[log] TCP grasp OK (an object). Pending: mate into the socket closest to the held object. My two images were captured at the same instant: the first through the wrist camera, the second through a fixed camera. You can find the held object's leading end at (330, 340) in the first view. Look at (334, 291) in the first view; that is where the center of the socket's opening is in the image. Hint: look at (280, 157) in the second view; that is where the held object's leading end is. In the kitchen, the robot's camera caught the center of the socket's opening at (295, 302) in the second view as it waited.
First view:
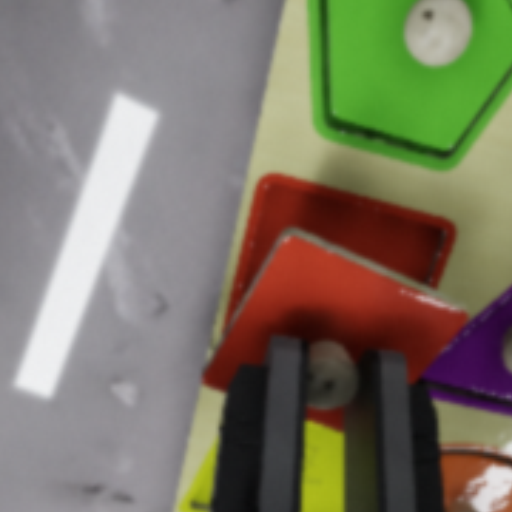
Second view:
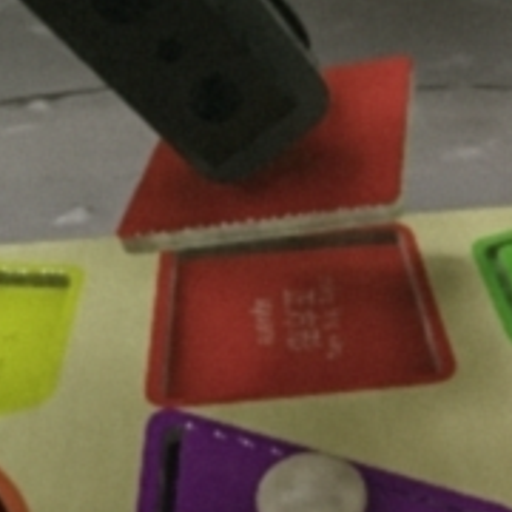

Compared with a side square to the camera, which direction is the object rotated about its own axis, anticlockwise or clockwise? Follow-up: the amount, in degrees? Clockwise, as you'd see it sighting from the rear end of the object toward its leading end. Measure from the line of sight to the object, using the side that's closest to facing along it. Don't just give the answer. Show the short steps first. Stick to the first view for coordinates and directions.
Across its leading end, its midline runs from (238, 304) to (412, 372)
Square to the camera, that would run from (231, 350) to (429, 330)
So it's rolled about 34° clockwise
So: clockwise, 34°
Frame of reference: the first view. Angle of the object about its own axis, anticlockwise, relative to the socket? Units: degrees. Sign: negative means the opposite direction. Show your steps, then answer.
Across its leading end, its midline runs from (238, 304) to (412, 372)
Matched to the socket, that would run from (231, 321) to (422, 357)
So it's rolled about 13° clockwise
So: -13
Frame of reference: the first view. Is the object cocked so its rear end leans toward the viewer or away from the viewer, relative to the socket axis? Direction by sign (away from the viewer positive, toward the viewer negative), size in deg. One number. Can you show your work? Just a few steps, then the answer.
If it were straight, the object would be seen about 28° from end-on
It's seen about 40° from end-on
Its rear end leans 40 - 28 = 12° away from the viewer, so its leading end points toward the viewer
So: 12
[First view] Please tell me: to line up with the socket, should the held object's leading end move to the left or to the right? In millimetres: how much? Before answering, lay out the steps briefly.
Leading end at (330, 340), socket at (334, 291)
Gap along the axis ≈ 26.4 mm
Pushed straight in, it lands at (324, 290)
Its miss has a component of 9.8 px to the left
Scale that way ≈ 4.07 px/mm
Offset = 9.8 / 4.07 = 2.4 mm
So: right, 2.4 mm
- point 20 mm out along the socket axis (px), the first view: (340, 327)
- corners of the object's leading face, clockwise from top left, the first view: (286, 222), (469, 305), (363, 429), (199, 373)
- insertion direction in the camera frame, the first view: [-0.05, -0.47, 0.88]
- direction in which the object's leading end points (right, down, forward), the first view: [-0.06, -0.65, 0.76]
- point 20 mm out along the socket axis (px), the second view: (287, 201)
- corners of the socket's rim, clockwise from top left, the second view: (173, 243), (400, 226), (445, 373), (158, 400)
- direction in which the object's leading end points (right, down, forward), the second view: [0.21, 0.70, 0.69]
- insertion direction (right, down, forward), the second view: [0.01, 0.78, 0.63]
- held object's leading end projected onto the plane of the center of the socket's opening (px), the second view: (291, 294)
